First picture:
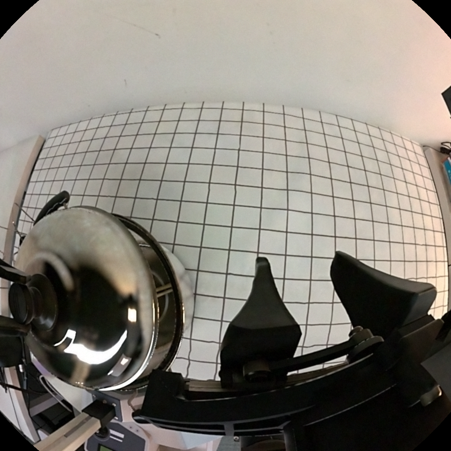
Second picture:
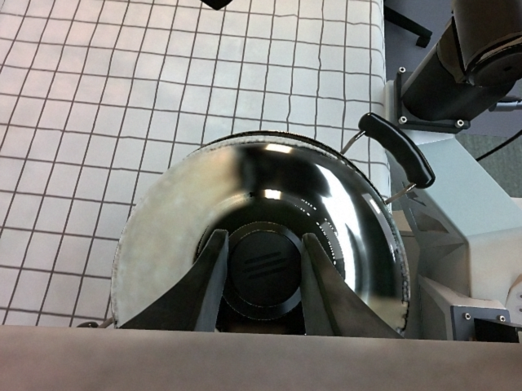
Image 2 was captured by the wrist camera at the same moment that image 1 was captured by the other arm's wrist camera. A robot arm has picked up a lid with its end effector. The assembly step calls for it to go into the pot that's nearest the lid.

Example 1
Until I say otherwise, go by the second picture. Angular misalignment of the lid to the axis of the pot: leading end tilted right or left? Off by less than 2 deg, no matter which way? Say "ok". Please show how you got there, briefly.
Leading end at (261, 269)
50 mm back along its center line: (263, 267)
If it were straight, that would be at (262, 269)
The difference has a component of 0.6 px right
At about 1.77 px/mm, that's 0.6 / 1.77 = 0.3 mm
Its rear end leans asin(0.3 / 50) = 0° that way
Answer: ok

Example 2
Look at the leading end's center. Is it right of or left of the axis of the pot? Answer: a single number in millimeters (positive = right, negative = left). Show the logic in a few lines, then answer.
Leading end at (261, 269), pot at (266, 253)
Gap along the axis ≈ 25.3 mm
Pushed straight in, it lands at (261, 270)
Its miss has a component of 5.8 px left
Scale that way ≈ 1.21 px/mm
Offset = 5.8 / 1.21 = 4.8 mm
Answer: -4.8

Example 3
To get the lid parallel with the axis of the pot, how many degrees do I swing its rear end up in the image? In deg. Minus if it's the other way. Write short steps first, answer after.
Leading end at (261, 269)
50 mm back along its center line: (263, 267)
If it were straight, that would be at (262, 269)
The difference has a component of 1.8 px up in the image
At about 1.82 px/mm, that's 1.8 / 1.82 = 1.0 mm
Its rear end leans asin(1.0 / 50) = 1° that way, so its leading end points down in the image
Answer: -1

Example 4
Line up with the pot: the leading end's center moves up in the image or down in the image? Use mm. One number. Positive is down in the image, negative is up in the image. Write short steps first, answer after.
Leading end at (261, 269), pot at (266, 253)
Gap along the axis ≈ 25.3 mm
Pushed straight in, it lands at (261, 270)
Its miss has a component of 17.0 px down in the image
Scale that way ≈ 1.24 px/mm
Offset = 17.0 / 1.24 = 13.7 mm
Answer: -13.7

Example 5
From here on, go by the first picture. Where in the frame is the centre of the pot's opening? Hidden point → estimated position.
(93, 304)

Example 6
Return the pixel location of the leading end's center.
(71, 300)

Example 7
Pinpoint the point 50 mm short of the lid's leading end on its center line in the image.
(38, 302)

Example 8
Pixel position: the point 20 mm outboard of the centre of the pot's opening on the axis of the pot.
(83, 306)

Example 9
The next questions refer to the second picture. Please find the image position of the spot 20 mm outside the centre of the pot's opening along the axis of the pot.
(267, 251)

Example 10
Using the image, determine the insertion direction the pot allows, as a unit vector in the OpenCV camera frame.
[-0.01, 0.26, 0.97]

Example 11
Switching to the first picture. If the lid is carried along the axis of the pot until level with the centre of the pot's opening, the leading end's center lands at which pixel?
(85, 299)

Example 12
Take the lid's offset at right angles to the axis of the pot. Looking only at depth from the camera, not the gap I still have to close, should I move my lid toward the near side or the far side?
Toward the near side.

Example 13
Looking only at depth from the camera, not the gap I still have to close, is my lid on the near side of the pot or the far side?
It's on the far side.

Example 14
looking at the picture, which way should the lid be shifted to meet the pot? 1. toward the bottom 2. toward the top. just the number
1

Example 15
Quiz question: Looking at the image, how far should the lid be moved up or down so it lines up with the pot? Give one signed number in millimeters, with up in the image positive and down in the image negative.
-7.9 mm
